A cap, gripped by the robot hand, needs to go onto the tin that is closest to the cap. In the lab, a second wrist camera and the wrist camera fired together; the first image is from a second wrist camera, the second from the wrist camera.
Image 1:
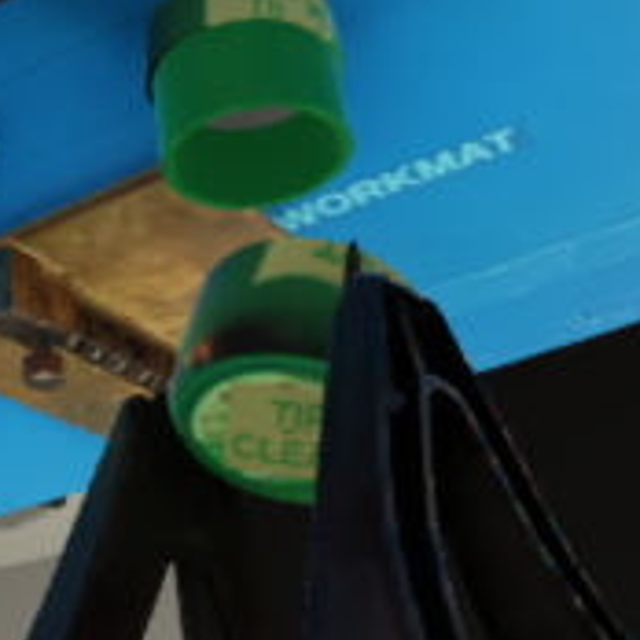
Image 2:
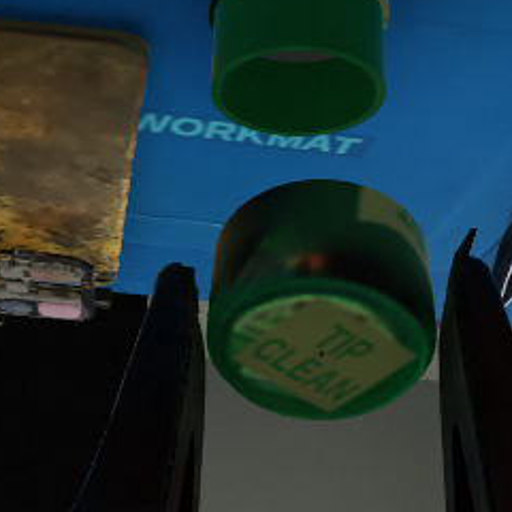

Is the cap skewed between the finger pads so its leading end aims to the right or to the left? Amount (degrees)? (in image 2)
0 degrees

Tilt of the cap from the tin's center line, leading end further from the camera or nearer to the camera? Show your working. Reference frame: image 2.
If it were straight, the cap would be seen about 68° from end-on
It's seen about 42° from end-on
Its rear end leans 68 - 42 = 26° nearer to the camera, so its leading end points further from the camera
Final answer: Further
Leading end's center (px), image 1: (312, 329)
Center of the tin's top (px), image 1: (257, 158)
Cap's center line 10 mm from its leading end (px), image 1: (299, 387)
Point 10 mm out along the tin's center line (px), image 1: (267, 222)
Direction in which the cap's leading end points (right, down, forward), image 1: [0.18, -0.69, 0.70]
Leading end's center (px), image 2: (321, 264)
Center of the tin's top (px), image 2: (298, 94)
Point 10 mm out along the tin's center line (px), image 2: (297, 153)
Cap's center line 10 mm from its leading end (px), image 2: (321, 315)
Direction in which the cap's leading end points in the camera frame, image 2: [-0.02, -0.58, 0.81]
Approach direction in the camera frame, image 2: [-0.02, -0.89, 0.46]
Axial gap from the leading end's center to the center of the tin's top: 26.6 mm
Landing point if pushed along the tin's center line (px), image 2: (320, 99)
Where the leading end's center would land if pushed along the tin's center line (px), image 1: (283, 151)

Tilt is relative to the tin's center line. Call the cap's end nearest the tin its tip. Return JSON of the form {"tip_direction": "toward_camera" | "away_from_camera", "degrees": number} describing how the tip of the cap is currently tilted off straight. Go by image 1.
{"tip_direction": "away_from_camera", "degrees": 22}

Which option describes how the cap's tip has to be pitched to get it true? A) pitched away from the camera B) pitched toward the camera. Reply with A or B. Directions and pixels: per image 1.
B
